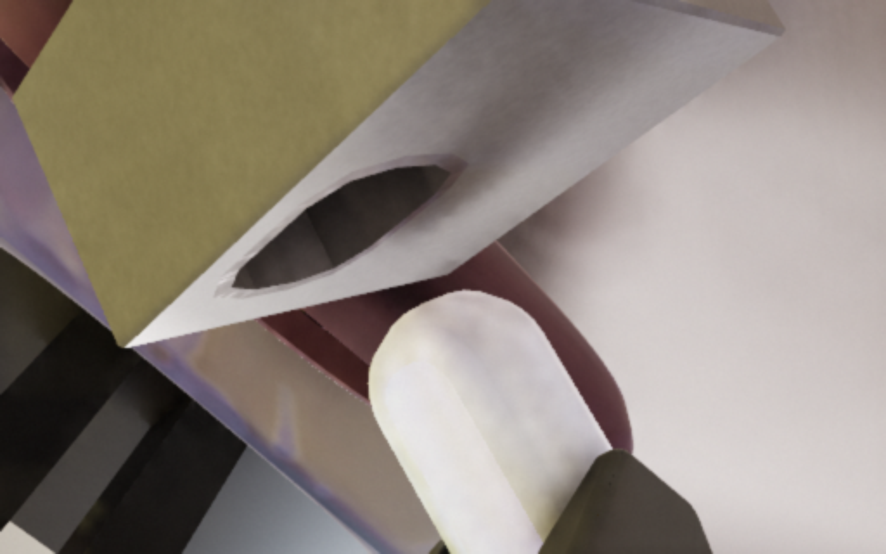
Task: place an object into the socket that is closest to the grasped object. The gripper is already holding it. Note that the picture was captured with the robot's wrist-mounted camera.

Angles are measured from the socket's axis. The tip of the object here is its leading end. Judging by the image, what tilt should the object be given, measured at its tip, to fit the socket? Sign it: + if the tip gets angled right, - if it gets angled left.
3°

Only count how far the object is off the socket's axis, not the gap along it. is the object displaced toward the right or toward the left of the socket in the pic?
toward the right

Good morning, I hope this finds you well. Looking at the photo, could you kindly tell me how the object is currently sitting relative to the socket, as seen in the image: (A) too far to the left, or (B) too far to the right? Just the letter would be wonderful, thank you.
B

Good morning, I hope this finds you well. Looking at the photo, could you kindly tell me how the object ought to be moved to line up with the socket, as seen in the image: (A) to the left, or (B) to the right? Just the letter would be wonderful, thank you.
A

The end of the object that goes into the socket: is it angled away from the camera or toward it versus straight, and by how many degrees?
Toward the camera, 3°

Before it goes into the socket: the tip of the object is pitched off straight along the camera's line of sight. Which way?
Toward the lens

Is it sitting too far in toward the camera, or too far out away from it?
Too far out away from it

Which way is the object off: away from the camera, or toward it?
away

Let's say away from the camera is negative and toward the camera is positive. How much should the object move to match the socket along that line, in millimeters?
+19.2 mm
